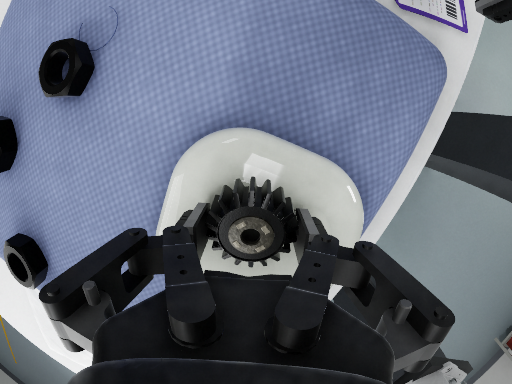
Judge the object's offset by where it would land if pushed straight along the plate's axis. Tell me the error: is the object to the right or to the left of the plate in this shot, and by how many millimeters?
To the left, 4 millimeters
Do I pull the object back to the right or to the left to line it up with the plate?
right
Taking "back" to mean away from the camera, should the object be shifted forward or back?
back
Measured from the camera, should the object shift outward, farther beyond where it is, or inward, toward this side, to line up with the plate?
Outward
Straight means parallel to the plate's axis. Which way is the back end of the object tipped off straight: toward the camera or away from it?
The back end is tipped away from the camera.
